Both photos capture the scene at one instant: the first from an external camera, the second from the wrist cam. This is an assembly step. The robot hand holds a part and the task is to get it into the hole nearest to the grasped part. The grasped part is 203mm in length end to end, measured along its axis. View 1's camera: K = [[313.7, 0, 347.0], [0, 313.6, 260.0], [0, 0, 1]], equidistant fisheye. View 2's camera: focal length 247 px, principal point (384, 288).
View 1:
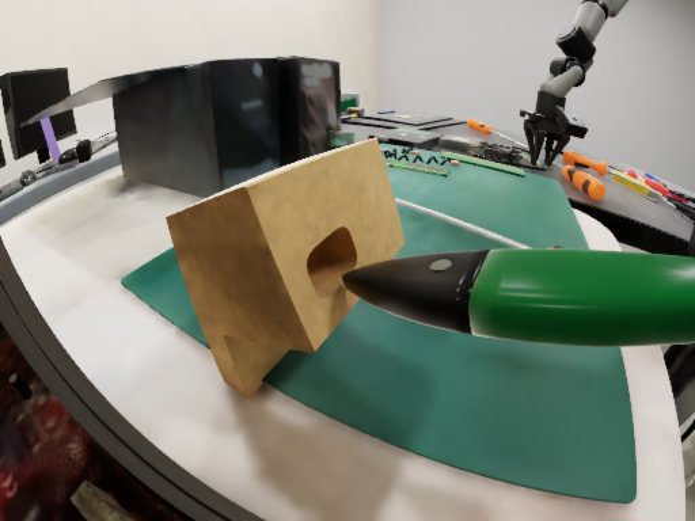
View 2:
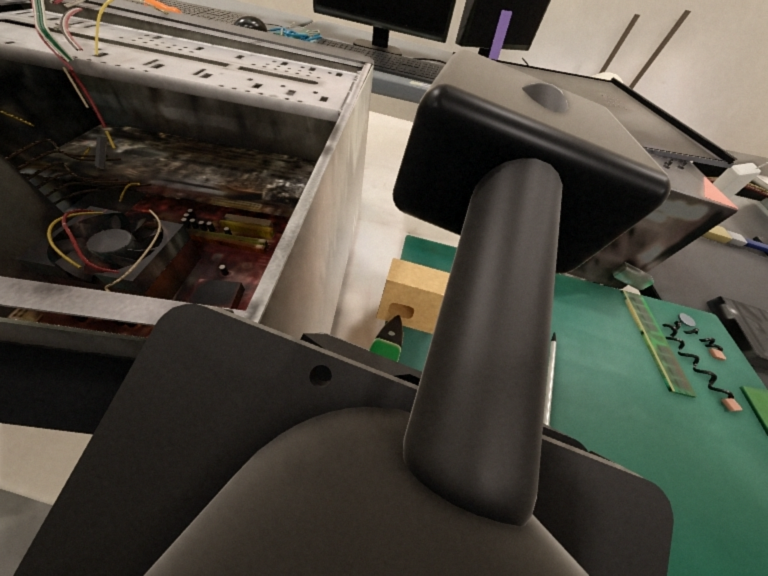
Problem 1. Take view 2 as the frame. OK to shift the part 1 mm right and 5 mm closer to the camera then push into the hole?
No. Swing the part's tail end 7° right, pivoting on its leading end. Then make that move, and slide it straight in.
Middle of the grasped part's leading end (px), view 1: (343, 280)
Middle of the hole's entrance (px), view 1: (334, 260)
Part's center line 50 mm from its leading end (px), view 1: (542, 292)
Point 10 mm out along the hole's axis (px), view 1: (367, 258)
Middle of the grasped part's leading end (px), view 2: (398, 316)
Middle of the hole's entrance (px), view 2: (401, 310)
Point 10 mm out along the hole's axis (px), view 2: (400, 318)
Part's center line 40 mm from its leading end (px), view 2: (386, 348)
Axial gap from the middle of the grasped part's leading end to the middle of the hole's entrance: 1 mm
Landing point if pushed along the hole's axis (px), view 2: (398, 315)
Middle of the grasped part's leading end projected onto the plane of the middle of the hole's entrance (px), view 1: (339, 280)
